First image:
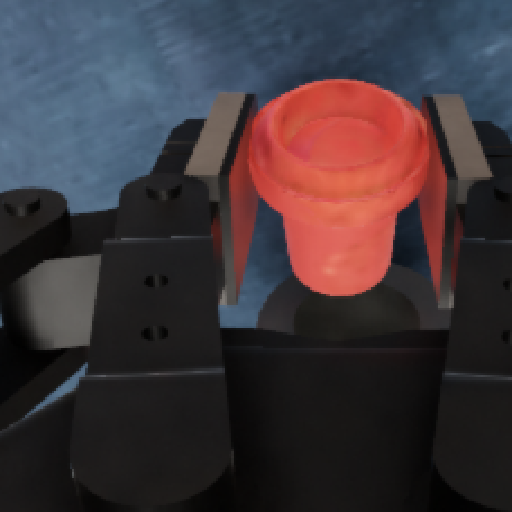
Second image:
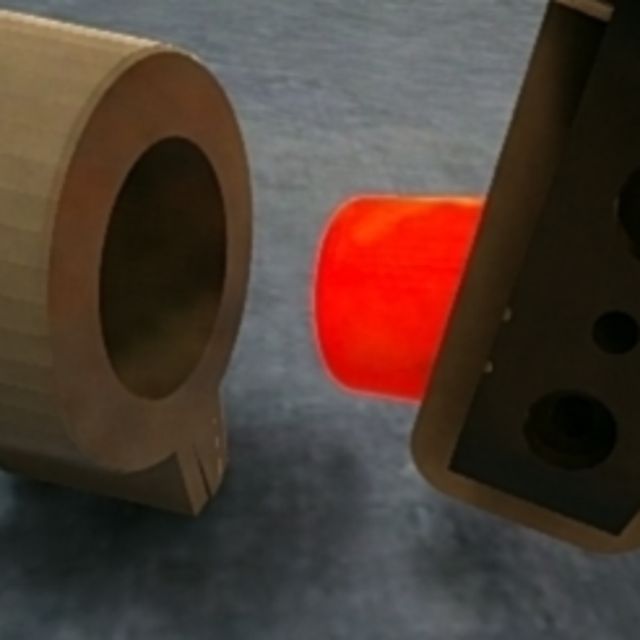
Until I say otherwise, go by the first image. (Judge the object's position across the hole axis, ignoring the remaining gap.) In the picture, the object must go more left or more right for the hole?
More right

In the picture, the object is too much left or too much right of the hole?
Too much left

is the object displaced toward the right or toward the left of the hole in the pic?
toward the left

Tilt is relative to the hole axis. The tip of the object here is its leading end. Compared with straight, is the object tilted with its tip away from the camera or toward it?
It's tilted with its tip away from the camera.

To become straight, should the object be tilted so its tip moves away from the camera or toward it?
It should be tilted so its tip moves toward the camera.
